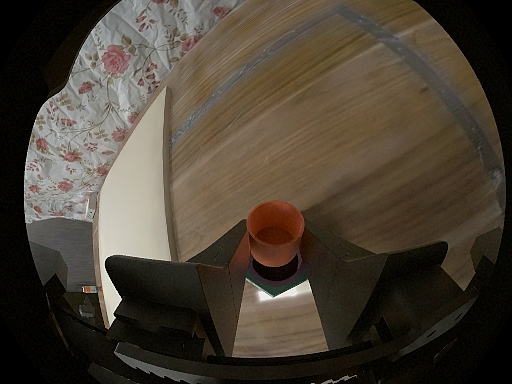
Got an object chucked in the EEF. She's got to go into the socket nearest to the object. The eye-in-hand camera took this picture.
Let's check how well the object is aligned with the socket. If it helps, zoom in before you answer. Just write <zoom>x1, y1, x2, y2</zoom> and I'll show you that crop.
<zoom>220, 200, 340, 320</zoom>
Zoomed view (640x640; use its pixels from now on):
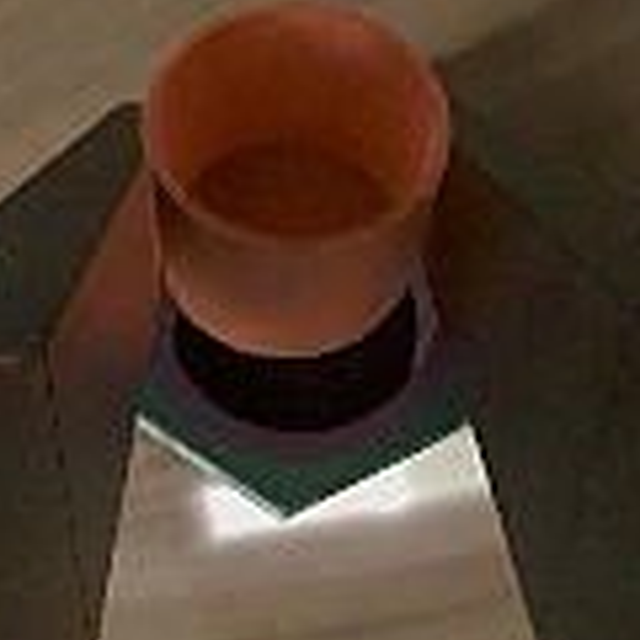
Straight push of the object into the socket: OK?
Not yet. Tilt the object's back end 11.4 degrees nearer to the camera, pivoting on its leading end. Shift the object 2.1 mm to the right and 4.3 mm nearer to the camera. Then push it straight in.
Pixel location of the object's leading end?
[286, 245]
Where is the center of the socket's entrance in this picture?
[300, 299]
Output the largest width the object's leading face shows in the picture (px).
253 px
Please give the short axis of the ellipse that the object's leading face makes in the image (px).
218 px
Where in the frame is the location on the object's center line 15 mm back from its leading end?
[292, 173]
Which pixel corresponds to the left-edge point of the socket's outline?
[164, 287]
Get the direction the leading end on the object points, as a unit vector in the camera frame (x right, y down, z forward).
[0.03, 0.70, 0.71]
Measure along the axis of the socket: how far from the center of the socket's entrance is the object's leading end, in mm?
Unclear when looking along the axis: about 1 to 14 mm. A side view would settle it.
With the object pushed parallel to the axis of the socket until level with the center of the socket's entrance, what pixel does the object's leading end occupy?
[285, 263]
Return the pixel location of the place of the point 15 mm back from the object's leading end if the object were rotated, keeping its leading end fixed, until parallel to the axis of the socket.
[289, 199]
